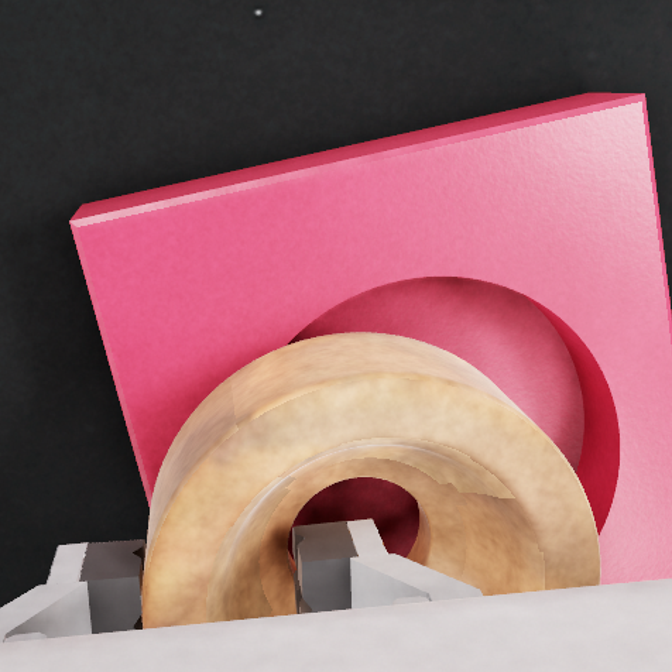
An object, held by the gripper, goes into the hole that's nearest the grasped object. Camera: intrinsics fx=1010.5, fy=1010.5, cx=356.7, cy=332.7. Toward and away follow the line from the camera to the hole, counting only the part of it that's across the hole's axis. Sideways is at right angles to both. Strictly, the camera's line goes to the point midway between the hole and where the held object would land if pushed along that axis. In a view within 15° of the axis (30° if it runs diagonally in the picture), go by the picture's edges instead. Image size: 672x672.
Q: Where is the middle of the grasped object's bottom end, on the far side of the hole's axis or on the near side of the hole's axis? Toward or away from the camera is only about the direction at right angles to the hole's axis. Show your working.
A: Leading end at (352, 523), hole at (431, 473)
Gap along the axis ≈ 0.8 mm
Pushed straight in, it lands at (351, 522)
Its miss has a component of 3.9 px to the far side
Scale that way ≈ 4.63 px/mm
Offset = 3.9 / 4.63 = 0.8 mm
=> far side
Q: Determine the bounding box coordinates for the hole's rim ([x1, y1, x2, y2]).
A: [230, 276, 619, 653]
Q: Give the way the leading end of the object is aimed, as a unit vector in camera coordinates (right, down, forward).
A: [-0.16, -0.23, 0.96]
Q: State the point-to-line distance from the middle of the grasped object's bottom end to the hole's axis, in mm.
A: 18.5 mm
